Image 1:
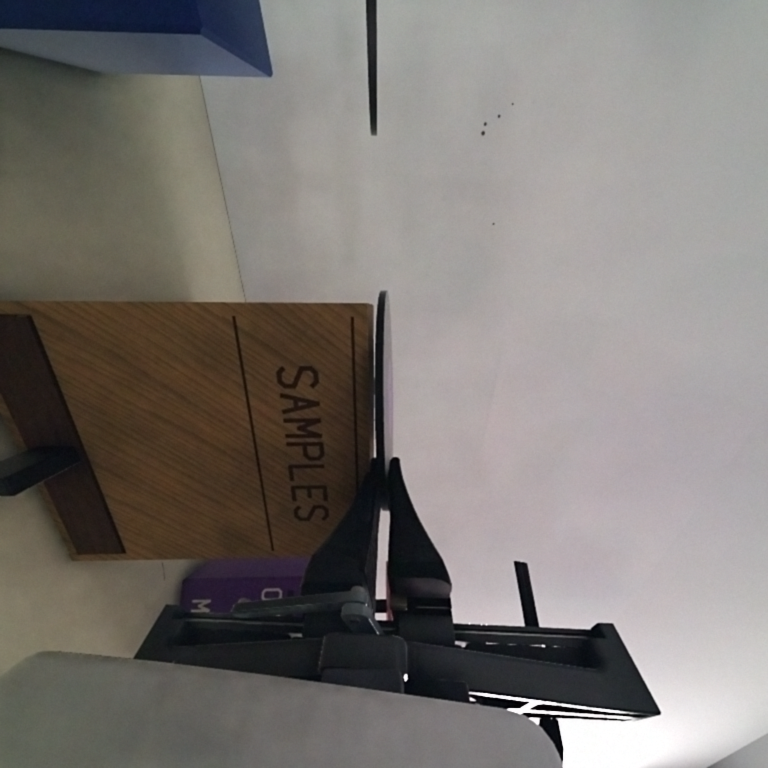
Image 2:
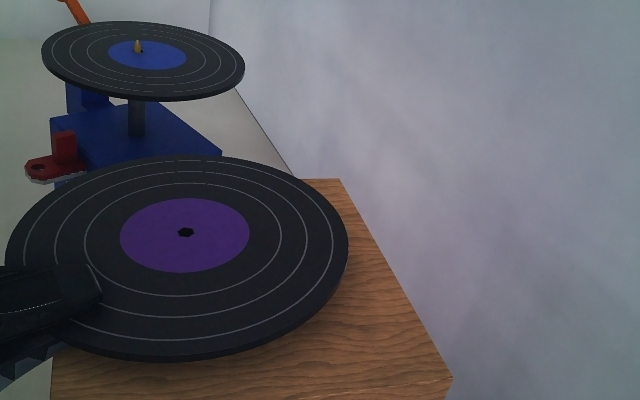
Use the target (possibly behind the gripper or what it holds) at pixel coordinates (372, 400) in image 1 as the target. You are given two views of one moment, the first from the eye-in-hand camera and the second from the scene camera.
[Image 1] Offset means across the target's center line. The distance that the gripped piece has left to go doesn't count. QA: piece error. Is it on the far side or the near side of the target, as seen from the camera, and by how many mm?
Near side, 25.0 mm
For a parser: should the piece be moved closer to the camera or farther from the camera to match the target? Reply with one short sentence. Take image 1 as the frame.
It should be moved farther from the camera.
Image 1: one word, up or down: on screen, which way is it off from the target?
up
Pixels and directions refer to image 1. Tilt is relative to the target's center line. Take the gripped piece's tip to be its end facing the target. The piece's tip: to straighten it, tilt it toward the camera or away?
Toward, by 5°.
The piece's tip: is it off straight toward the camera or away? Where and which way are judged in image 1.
Away, by 5°.
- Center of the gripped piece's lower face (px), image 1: (384, 398)
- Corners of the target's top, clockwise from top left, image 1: (367, 301), (373, 304), (374, 436), (371, 557)
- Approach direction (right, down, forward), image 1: [-1.00, 0.00, -0.02]
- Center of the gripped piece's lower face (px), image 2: (186, 239)
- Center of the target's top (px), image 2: (236, 267)
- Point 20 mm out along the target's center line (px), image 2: (241, 233)
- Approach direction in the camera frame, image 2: [-0.17, 0.83, 0.54]
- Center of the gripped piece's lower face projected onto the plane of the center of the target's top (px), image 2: (185, 255)
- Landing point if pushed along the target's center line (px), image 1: (371, 398)
